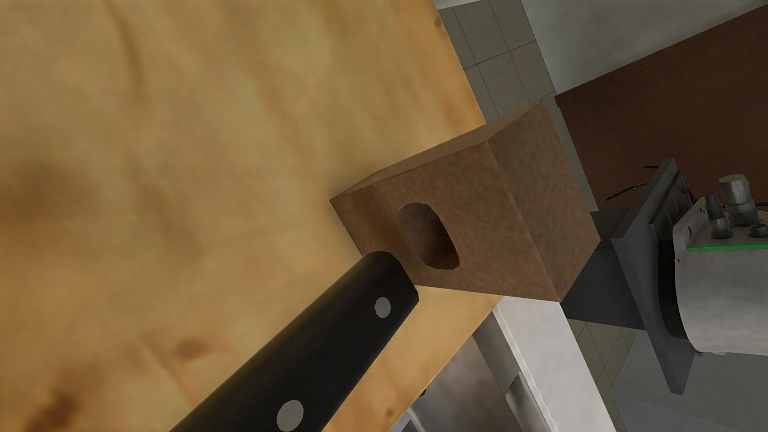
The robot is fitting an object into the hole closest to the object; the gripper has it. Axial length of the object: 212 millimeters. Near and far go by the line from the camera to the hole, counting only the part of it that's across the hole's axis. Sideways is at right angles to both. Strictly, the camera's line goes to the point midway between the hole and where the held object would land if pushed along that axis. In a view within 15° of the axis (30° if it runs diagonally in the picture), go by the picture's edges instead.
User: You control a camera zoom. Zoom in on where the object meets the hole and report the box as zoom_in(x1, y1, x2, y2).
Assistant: zoom_in(170, 52, 550, 432)
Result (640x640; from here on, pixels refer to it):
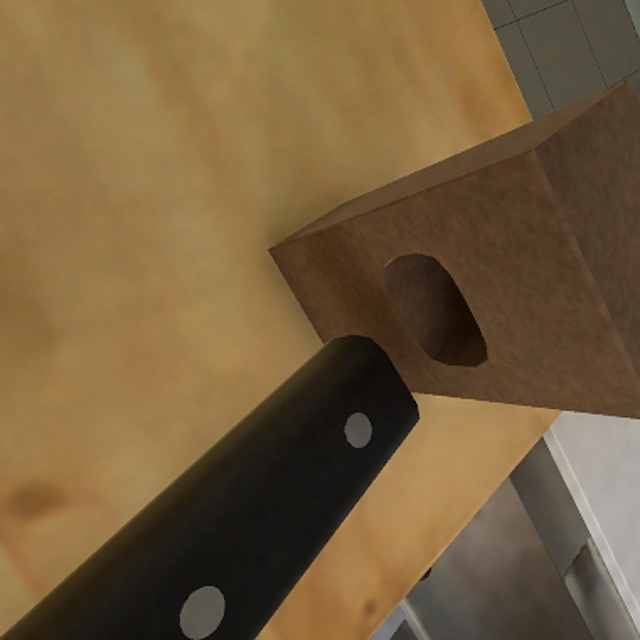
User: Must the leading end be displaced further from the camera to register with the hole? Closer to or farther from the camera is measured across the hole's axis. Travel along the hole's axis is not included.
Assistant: no
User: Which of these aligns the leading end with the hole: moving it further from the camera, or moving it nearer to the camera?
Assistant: nearer
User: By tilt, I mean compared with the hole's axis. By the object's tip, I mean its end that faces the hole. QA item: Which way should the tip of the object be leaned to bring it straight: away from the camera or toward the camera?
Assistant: The tip should be leaned 12° toward the camera.
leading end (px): (371,380)
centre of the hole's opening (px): (433,312)
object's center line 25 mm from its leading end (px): (304,455)
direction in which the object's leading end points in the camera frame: [0.55, -0.47, 0.69]
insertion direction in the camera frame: [0.70, -0.50, 0.51]
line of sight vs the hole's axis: 56°
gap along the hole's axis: 12.2 mm
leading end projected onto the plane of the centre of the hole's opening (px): (405,350)
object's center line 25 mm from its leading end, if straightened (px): (289,452)
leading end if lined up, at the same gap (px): (395,344)
